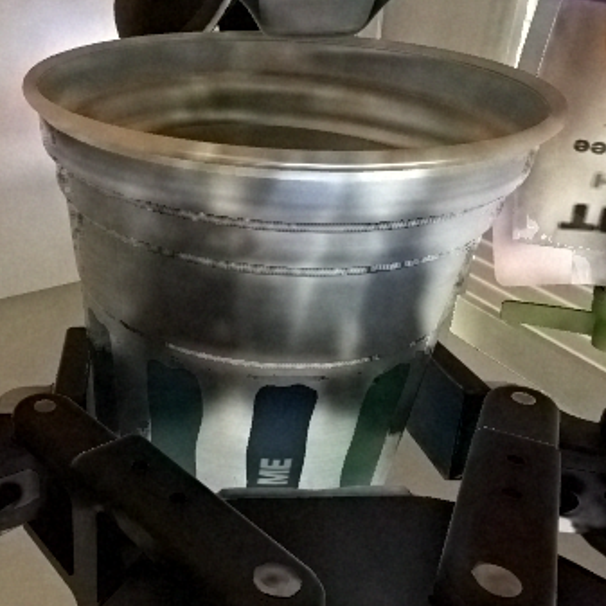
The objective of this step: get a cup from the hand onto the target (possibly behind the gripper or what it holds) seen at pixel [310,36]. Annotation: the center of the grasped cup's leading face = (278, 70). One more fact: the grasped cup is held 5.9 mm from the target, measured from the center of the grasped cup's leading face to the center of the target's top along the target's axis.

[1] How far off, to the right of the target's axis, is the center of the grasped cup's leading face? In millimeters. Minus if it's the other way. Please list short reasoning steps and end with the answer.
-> Leading end at (278, 70), target at (310, 36)
Gap along the axis ≈ 5.9 mm
Pushed straight on, it lands at (280, 37)
Its miss has a component of 30.8 px to the left
Scale that way ≈ 5.59 px/mm
Offset = 30.8 / 5.59 = 5.5 mm
=> -5.5
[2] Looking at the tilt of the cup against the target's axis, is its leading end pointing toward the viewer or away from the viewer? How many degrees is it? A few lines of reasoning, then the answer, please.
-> Leading end at (278, 70)
50 mm back along its center line: (253, 295)
If it were straight, that would be at (268, 299)
The difference has a component of 2.5 px away from the viewer
At about 2.16 px/mm, that's 2.5 / 2.16 = 1.2 mm
Its tail end leans asin(1.2 / 50) = 1° that way, so its leading end points toward the viewer
=> Toward, 1°
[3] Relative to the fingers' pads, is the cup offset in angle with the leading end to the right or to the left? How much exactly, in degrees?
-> 0°
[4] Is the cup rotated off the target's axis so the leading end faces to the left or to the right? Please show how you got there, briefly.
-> Leading end at (278, 70)
50 mm back along its center line: (253, 295)
If it were straight, that would be at (268, 299)
The difference has a component of 15.4 px to the left
At about 4.45 px/mm, that's 15.4 / 4.45 = 3.5 mm
Its tail end leans asin(3.5 / 50) = 4° that way, so its leading end points to the right
=> Right
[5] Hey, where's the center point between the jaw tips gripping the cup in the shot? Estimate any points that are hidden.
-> (234, 345)
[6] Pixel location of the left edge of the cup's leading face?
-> (37, 58)
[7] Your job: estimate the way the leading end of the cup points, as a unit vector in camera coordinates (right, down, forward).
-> [0.00, -0.86, -0.51]
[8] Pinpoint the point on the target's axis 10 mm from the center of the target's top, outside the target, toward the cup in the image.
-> (307, 92)
